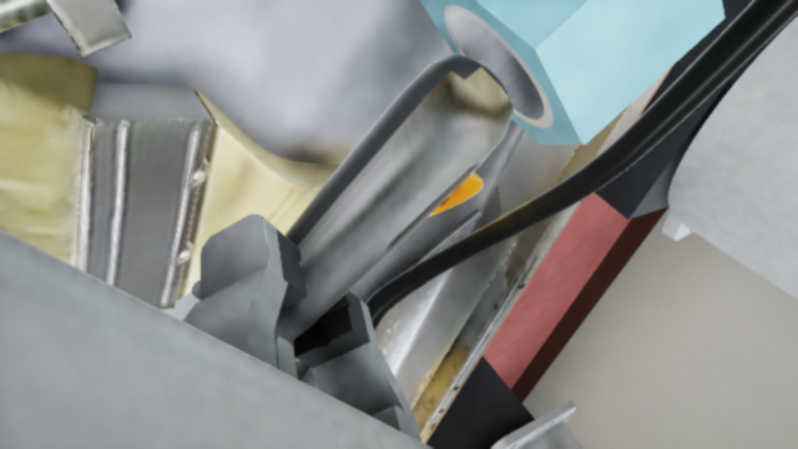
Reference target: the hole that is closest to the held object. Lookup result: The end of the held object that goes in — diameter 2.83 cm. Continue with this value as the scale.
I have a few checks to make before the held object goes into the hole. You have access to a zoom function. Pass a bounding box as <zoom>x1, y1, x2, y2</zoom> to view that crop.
<zoom>230, 0, 580, 350</zoom>
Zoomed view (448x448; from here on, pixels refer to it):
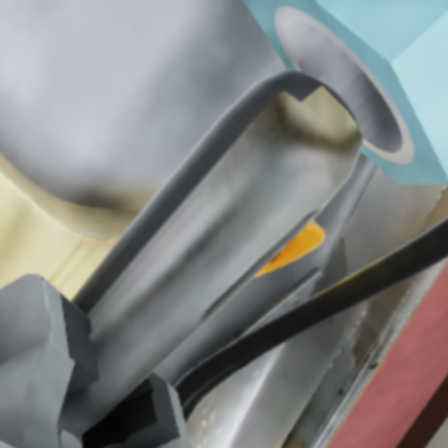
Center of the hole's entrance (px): [342, 89]
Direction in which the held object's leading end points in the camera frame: [0.68, -0.73, 0.02]
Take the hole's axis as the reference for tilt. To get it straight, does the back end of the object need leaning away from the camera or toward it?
Away from the camera
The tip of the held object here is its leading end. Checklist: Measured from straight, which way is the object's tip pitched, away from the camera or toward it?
The tip is pitched 4° away from the camera.
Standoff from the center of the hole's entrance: 1.2 mm
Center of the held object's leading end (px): [333, 96]
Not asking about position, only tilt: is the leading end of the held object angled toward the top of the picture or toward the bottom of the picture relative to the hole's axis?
Up
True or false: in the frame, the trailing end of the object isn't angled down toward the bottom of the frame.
False
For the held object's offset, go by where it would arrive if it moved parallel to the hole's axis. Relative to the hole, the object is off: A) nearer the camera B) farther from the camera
B
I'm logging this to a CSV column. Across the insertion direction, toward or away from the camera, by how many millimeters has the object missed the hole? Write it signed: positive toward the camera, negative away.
-3.7
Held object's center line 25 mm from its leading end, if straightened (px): [244, 178]
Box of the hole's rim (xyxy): [284, 19, 402, 153]
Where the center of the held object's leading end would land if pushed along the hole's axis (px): [337, 92]
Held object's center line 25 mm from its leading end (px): [251, 184]
